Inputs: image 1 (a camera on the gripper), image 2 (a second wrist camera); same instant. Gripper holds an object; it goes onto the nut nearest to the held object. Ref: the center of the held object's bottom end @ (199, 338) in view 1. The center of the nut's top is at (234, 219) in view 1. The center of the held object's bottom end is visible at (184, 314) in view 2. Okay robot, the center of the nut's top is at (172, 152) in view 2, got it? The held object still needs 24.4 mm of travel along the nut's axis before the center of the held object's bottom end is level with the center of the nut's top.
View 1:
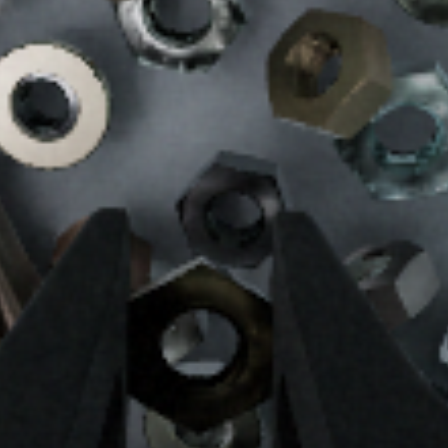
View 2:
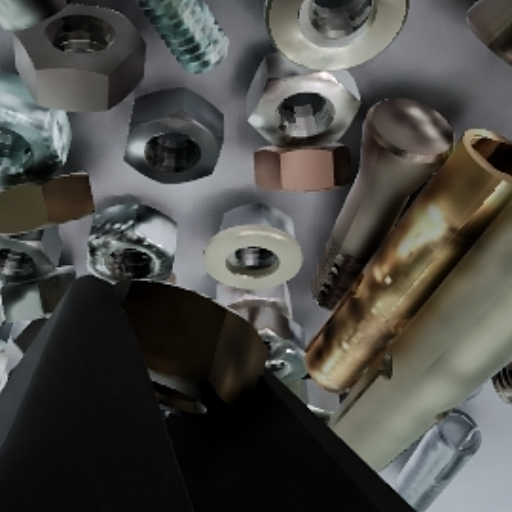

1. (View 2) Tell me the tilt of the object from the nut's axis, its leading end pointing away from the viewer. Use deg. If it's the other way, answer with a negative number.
-12
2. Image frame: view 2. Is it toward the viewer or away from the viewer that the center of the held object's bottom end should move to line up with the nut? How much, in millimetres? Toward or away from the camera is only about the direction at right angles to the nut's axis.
2.8 mm away
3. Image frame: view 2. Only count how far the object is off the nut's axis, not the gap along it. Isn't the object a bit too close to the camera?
Yes
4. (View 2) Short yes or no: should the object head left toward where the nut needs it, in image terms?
Yes
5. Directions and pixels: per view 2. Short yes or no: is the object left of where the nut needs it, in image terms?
No
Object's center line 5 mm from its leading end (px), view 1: (200, 347)
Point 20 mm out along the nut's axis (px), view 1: (213, 288)
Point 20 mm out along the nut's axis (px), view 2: (161, 287)
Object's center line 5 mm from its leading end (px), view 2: (166, 367)
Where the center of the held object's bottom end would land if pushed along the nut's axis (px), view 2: (192, 138)
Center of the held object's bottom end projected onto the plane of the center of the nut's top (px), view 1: (226, 247)
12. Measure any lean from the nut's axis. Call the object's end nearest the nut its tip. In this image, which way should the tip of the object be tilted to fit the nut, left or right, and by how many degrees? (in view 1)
Right, 4 degrees
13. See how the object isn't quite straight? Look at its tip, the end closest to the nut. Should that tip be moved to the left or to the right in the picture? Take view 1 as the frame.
Right
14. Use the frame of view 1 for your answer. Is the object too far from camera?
Yes
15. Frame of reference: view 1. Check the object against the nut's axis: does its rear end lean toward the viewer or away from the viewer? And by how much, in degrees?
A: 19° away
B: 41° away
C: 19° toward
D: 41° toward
C
